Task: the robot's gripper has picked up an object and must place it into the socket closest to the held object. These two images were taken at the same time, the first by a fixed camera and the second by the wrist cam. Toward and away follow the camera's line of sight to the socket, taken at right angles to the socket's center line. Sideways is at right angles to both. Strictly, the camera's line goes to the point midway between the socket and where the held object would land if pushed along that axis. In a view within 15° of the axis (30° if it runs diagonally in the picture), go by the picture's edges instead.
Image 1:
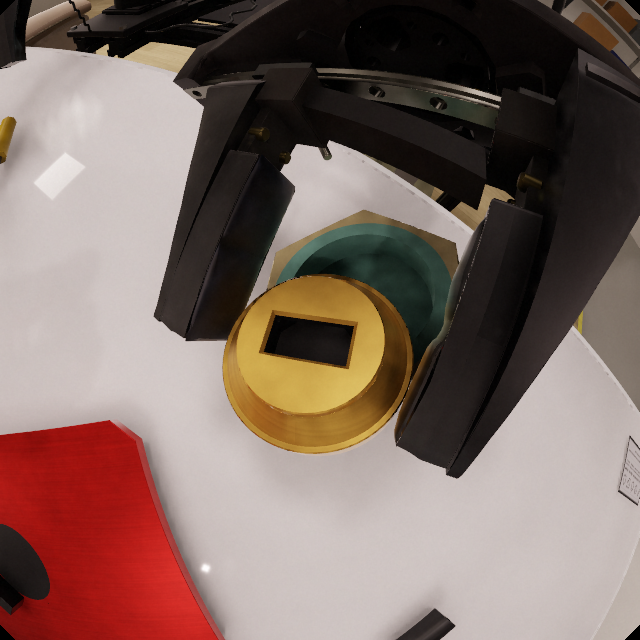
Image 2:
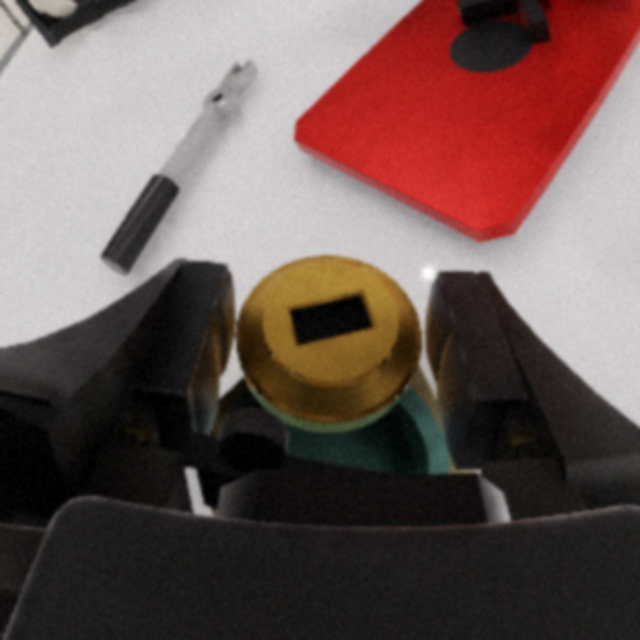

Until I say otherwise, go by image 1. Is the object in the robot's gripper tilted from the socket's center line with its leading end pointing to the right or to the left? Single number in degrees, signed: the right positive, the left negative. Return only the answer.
-7
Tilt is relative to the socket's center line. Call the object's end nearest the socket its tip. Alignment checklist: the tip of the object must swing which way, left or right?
right
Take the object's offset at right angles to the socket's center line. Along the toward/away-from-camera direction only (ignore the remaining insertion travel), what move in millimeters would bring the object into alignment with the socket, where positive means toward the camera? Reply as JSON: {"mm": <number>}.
{"mm": -20.1}
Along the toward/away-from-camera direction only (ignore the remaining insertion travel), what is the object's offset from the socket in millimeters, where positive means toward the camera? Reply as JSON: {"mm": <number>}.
{"mm": 20.1}
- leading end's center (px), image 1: (319, 367)
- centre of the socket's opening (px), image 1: (358, 290)
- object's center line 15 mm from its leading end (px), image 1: (309, 342)
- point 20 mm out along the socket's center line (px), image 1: (346, 245)
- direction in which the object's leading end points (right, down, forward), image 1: [0.13, 0.48, 0.87]
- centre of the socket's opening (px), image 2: (336, 461)
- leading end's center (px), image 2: (327, 348)
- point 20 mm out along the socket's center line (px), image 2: (352, 436)
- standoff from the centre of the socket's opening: 6.6 mm
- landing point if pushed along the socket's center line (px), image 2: (324, 359)
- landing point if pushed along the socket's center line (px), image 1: (325, 375)
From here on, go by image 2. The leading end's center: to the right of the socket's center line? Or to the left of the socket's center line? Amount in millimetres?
left, 12.6 mm
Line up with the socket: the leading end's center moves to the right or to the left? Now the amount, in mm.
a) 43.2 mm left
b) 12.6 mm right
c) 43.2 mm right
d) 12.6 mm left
b
